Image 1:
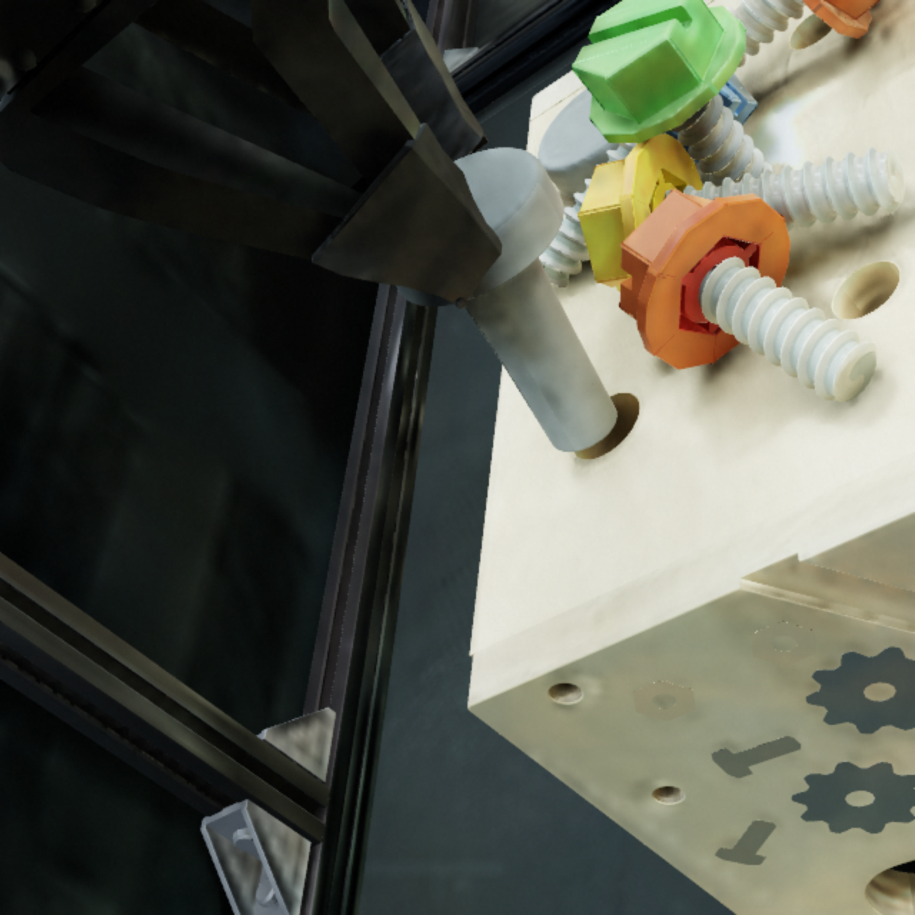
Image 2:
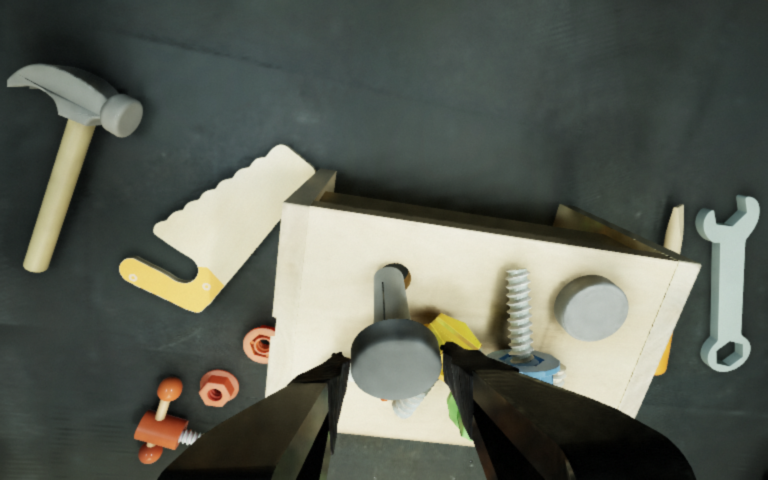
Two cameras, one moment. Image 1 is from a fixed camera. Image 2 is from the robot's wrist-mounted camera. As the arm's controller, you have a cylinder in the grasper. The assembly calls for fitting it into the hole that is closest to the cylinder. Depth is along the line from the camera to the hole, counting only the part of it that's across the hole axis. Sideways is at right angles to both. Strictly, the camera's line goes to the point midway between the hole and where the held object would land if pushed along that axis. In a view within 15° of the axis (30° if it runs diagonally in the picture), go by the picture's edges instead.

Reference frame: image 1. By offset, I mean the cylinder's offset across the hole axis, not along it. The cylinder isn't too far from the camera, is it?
No, it isn't.
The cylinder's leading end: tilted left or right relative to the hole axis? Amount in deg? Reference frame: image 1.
12 degrees left
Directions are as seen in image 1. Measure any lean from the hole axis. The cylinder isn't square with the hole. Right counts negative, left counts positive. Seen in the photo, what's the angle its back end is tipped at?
-12°
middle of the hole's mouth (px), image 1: (605, 425)
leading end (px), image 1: (584, 427)
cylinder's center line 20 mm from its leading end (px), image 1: (540, 350)
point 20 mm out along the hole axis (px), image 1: (542, 361)
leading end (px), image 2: (388, 278)
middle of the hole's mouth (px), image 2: (394, 278)
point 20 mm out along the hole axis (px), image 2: (397, 297)
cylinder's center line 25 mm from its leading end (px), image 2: (391, 314)
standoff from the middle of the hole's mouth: 0.4 cm
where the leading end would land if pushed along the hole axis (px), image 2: (387, 274)
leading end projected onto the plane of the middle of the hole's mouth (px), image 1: (598, 441)
